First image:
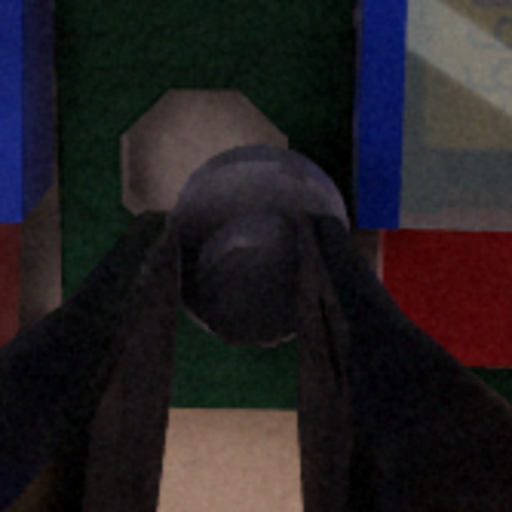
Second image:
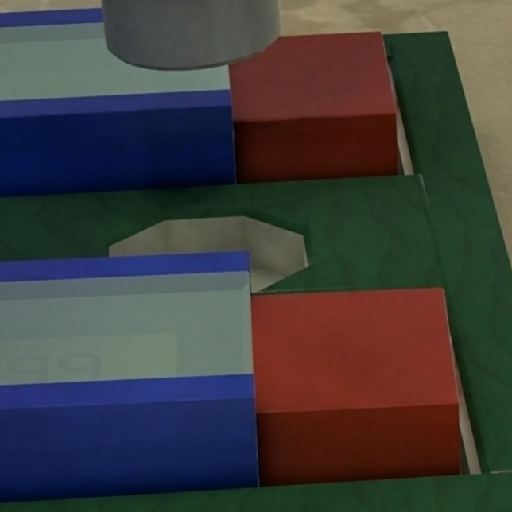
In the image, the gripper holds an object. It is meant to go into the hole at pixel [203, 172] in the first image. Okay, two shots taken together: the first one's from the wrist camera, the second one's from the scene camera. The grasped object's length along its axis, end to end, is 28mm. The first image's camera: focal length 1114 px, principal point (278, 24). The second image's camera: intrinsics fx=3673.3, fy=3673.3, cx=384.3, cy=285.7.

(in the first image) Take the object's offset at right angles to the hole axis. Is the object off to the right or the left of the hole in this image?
The right
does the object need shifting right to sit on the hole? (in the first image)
no
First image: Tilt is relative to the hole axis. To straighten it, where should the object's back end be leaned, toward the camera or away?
It should be leaned away from the camera.
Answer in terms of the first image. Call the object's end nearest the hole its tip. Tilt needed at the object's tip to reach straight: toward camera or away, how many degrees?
Toward, 3°
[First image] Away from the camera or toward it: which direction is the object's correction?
Away from the camera.
